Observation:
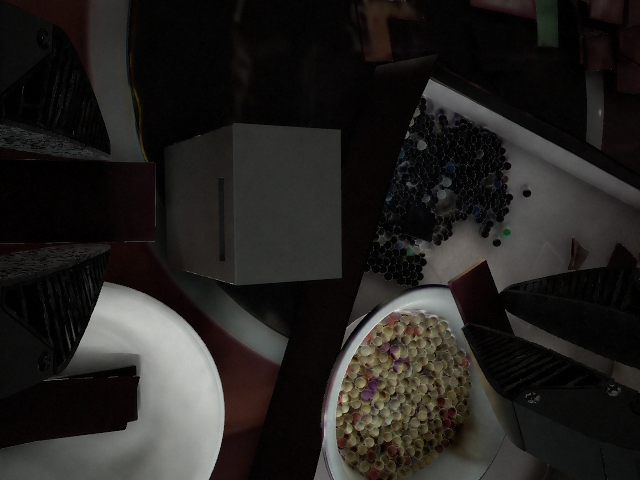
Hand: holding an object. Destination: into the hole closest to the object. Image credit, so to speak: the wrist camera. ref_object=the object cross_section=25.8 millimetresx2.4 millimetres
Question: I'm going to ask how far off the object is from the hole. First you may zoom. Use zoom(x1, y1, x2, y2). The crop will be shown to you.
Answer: zoom(0, 50, 360, 410)
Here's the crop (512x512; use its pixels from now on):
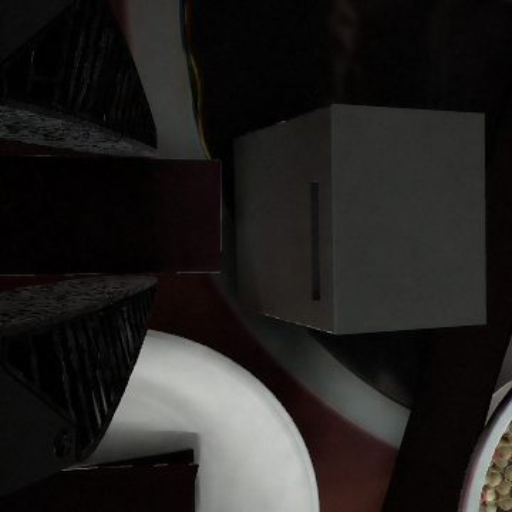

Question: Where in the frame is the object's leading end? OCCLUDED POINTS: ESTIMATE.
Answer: [221, 216]

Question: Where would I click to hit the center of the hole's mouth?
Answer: [315, 241]

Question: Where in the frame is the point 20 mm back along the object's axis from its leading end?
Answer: [128, 215]

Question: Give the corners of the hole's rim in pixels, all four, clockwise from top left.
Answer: [310, 181], [318, 180], [319, 301], [312, 300]

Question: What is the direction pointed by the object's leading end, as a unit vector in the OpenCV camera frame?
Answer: [0.93, -0.01, 0.37]

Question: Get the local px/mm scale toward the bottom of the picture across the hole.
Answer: 4.2

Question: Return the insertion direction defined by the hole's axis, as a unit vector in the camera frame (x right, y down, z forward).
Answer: [0.87, -0.03, 0.49]

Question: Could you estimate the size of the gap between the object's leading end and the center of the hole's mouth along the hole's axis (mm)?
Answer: 22

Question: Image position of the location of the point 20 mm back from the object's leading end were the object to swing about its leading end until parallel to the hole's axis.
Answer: [129, 216]

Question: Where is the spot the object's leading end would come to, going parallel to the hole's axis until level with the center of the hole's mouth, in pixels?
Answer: [310, 216]

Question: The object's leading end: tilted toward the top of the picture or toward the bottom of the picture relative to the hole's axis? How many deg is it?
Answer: 1 degree down

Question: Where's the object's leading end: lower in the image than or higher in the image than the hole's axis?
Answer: higher

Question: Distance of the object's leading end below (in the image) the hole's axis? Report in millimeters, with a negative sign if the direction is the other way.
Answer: -6

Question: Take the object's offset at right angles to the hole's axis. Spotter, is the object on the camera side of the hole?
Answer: No

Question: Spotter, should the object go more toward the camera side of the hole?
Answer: Yes

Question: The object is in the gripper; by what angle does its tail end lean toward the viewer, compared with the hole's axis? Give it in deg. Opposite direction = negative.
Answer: -8
